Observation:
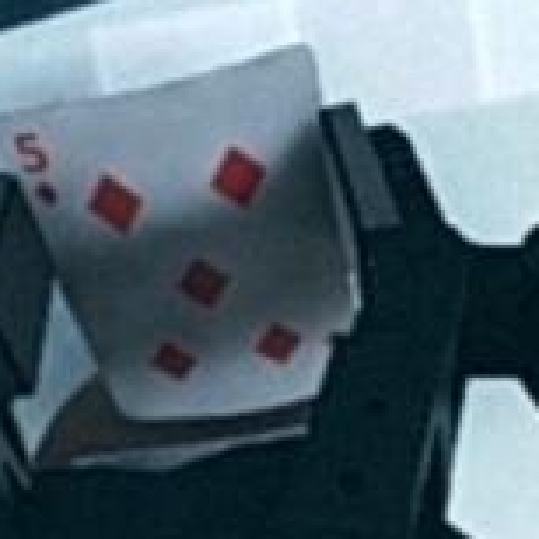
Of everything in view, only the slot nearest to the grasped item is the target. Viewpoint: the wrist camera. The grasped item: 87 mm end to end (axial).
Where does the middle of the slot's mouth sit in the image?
(218, 456)

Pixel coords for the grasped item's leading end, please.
(243, 407)

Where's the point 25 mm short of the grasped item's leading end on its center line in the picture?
(222, 337)

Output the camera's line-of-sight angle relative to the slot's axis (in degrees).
39

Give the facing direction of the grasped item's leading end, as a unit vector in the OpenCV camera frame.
[0.22, 0.84, 0.49]

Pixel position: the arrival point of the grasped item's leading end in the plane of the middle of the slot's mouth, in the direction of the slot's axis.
(249, 427)

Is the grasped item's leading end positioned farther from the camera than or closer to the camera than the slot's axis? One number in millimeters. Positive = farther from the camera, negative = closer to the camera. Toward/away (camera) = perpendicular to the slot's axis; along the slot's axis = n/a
+6

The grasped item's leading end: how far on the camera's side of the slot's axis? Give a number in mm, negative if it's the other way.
-6

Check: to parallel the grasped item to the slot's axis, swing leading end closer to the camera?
Yes

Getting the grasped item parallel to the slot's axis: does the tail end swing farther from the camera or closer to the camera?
Farther
